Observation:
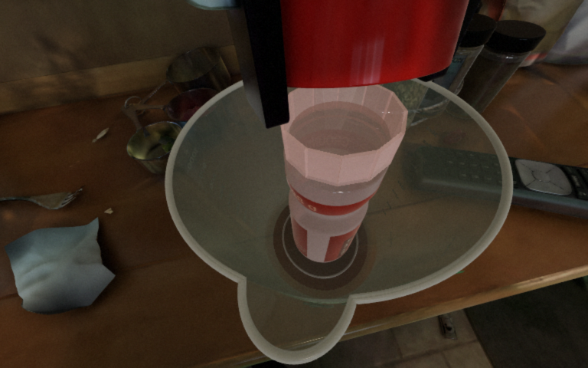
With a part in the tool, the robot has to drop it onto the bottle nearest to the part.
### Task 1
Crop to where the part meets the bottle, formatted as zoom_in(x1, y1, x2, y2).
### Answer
zoom_in(210, 0, 490, 280)
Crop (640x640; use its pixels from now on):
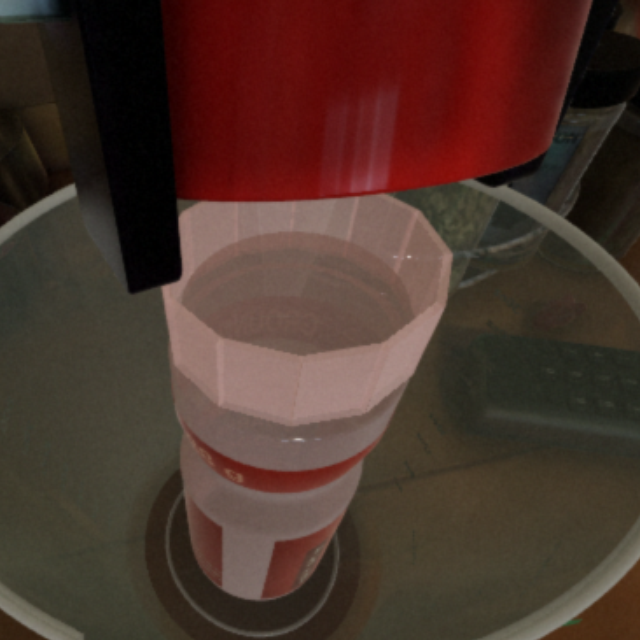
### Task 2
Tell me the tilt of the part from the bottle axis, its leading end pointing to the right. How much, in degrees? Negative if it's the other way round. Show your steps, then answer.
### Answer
Leading end at [315, 154]
10 mm back along its center line: [319, 65]
If it were straight, that would be at [327, 70]
The difference has a component of 9.6 px to the left
At about 8.22 px/mm, that's 9.6 / 8.22 = 1.2 mm
Its rear end leans asin(1.2 / 10) = 7° that way, so its leading end points to the right
So: 7
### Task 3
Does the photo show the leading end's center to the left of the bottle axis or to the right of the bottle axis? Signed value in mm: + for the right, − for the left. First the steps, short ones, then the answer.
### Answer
Leading end at [315, 154], bottle at [299, 252]
Gap along the axis ≈ 15.8 mm
Pushed straight on, it lands at [301, 251]
Its miss has a component of 2.6 px to the right
Scale that way ≈ 6.1 px/mm
Offset = 2.6 / 6.1 = 0.4 mm
So: 0.4
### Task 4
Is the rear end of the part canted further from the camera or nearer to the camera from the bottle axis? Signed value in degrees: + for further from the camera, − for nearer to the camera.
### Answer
18
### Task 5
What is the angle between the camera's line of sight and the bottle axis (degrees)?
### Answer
54°
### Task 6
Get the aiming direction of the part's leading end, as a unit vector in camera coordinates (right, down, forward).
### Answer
[0.11, 0.80, 0.60]
